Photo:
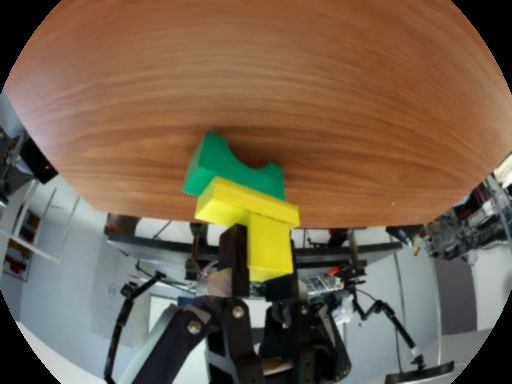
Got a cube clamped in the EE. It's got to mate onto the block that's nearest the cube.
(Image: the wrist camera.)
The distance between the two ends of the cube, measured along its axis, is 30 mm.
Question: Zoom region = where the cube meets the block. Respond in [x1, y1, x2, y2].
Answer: [170, 90, 390, 310]
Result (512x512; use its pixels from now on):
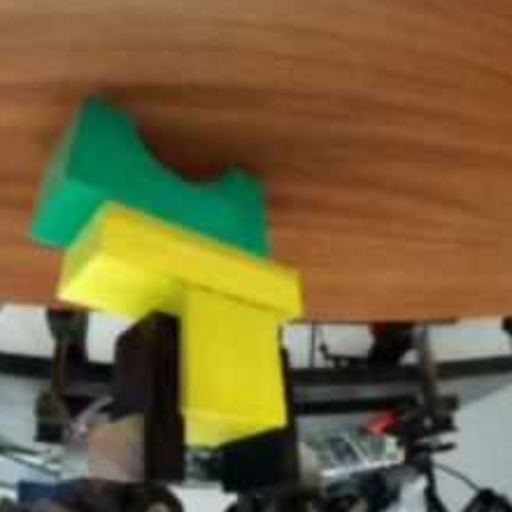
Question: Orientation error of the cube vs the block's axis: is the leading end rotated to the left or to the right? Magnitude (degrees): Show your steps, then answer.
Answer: Leading end at (200, 321)
30 mm back along its center line: (203, 432)
If it were straight, that would be at (199, 434)
The difference has a component of 3.4 px to the right
At about 4.2 px/mm, that's 3.4 / 4.2 = 0.8 mm
Its rear end leans asin(0.8 / 30) = 2° that way, so its leading end points to the left
So: Left, 2°
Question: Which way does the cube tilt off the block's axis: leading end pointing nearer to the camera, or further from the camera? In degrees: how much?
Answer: Further, 5°
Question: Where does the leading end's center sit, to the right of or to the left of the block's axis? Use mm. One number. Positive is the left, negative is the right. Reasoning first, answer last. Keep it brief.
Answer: Leading end at (200, 321), block at (183, 309)
Gap along the axis ≈ 1.9 mm
Pushed straight on, it lands at (200, 314)
Its miss has a component of 17.1 px to the right
Scale that way ≈ 3.79 px/mm
Offset = 17.1 / 3.79 = 4.5 mm
So: -4.5
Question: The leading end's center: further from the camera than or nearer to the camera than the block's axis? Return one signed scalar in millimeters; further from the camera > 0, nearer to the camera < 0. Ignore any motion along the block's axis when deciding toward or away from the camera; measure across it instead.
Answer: +3.1
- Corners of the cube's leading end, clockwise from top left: (126, 327), (184, 281), (277, 313), (211, 350)
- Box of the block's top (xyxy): [55, 251, 304, 345]
